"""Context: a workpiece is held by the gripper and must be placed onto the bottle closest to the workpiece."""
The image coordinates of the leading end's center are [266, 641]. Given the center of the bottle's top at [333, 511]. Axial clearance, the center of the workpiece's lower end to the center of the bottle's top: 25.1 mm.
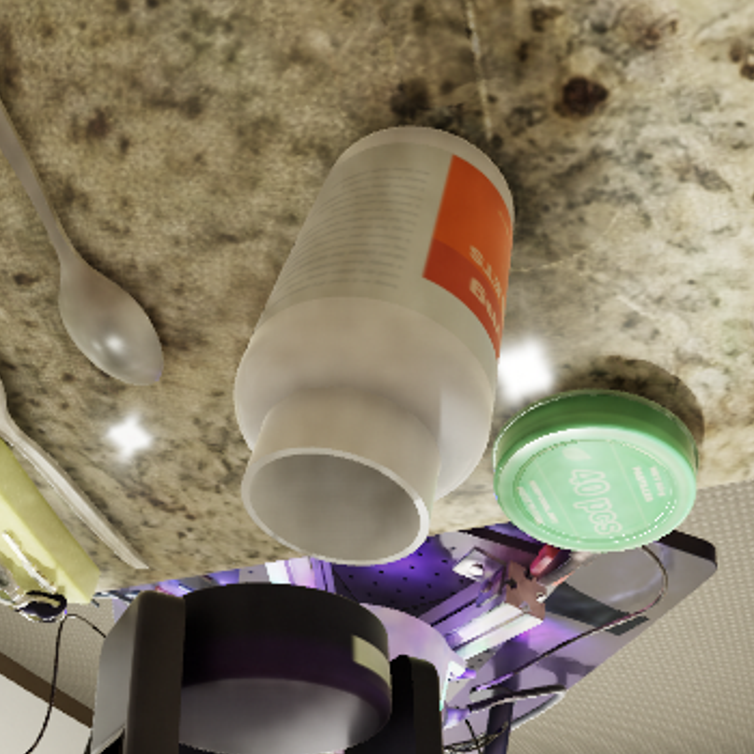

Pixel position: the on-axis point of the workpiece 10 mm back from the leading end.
[265, 697]

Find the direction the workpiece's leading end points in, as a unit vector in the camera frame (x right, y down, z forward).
[-0.04, -0.84, 0.55]

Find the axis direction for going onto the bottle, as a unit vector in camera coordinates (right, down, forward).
[0.19, -0.81, 0.55]

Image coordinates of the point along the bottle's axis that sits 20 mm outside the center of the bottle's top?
[307, 609]

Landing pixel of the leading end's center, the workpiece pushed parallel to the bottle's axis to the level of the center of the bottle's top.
[302, 519]

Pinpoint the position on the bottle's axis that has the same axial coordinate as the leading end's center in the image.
[299, 637]

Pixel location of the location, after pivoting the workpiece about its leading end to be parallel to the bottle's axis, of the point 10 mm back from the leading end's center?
[251, 696]

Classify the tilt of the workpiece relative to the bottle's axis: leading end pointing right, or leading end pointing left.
Left

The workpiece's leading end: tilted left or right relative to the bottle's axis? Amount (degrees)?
Left, 13.0°

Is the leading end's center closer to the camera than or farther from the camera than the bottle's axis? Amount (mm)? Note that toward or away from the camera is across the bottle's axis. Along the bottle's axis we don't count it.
Farther, 4.9 mm

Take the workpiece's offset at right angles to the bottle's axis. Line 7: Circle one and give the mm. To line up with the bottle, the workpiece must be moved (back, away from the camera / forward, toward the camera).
Forward, toward the camera, 4.9 mm
